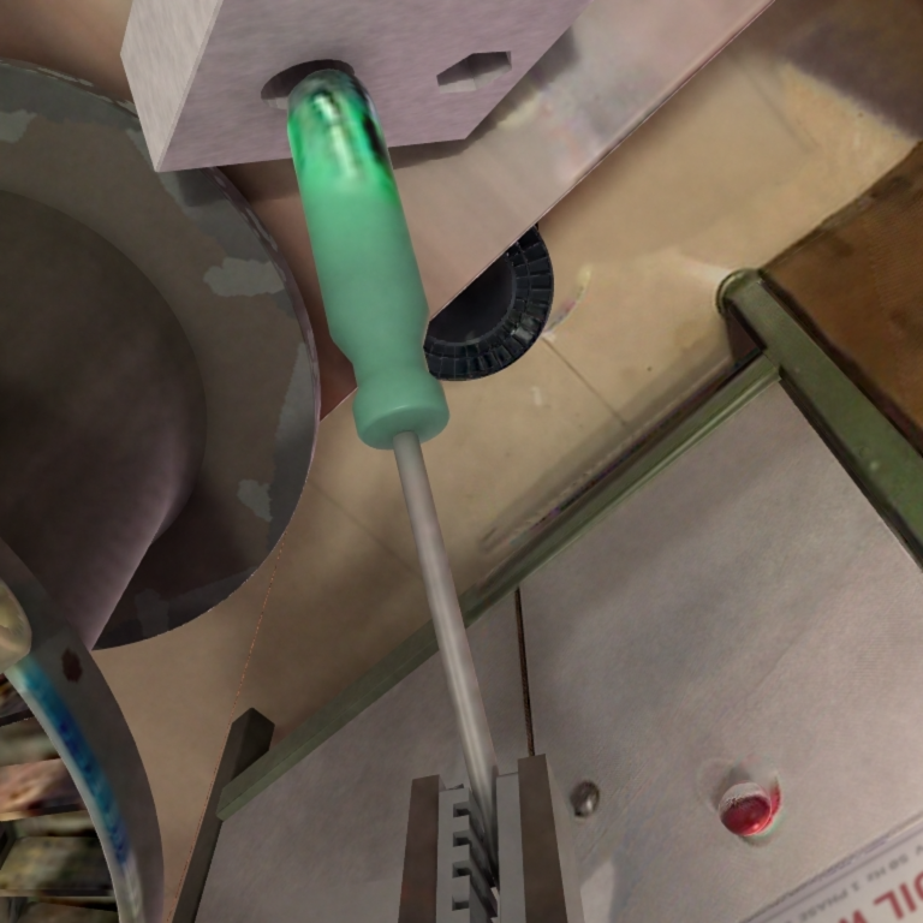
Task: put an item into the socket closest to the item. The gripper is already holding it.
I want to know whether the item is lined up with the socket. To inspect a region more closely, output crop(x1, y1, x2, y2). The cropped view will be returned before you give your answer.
crop(180, 0, 680, 500)
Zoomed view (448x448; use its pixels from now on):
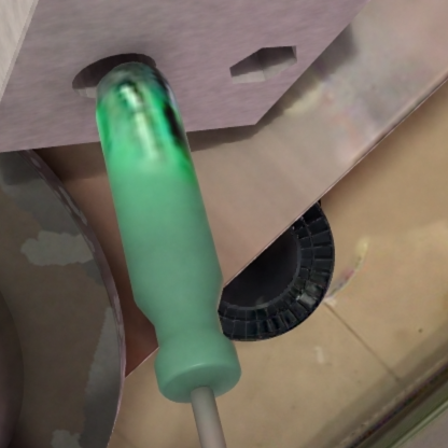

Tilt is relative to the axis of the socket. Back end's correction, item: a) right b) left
a

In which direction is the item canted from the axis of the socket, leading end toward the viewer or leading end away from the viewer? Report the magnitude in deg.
19° away

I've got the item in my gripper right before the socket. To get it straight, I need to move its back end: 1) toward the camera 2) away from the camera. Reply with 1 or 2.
2

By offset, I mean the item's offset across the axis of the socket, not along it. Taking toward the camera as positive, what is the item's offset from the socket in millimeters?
2.9 mm

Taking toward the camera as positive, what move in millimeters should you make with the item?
-2.9 mm

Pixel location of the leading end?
(130, 82)

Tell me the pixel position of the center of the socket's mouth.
(114, 76)

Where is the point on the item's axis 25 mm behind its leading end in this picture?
(155, 186)

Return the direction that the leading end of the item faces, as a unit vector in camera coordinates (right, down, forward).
[-0.23, -0.90, 0.38]

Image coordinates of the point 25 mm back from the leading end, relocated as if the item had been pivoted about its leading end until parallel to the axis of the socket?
(168, 205)

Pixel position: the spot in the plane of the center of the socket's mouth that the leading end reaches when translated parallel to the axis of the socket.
(125, 66)
